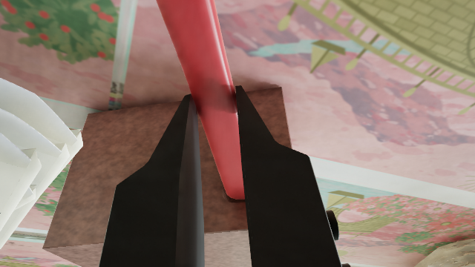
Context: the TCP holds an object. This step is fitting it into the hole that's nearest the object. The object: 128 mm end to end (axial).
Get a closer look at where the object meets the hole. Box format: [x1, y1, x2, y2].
[180, 130, 290, 240]
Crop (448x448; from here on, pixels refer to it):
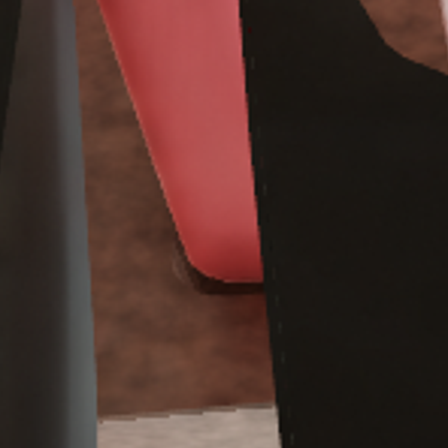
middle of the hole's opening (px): (260, 246)
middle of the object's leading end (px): (262, 271)
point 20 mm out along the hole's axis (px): (230, 155)
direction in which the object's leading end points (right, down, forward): [0.15, 0.60, 0.79]
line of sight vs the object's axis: 26 deg
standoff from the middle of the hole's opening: 1.5 mm
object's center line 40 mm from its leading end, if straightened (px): (193, 64)
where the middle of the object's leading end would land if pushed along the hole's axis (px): (264, 277)
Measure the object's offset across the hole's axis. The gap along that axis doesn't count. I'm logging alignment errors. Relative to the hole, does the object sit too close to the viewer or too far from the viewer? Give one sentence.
It sits too close to the viewer.
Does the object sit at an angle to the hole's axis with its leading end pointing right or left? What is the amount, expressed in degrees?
left, 1 deg
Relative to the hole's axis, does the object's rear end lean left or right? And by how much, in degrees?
right, 1 deg
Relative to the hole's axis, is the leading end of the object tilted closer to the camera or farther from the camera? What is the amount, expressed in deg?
0 deg
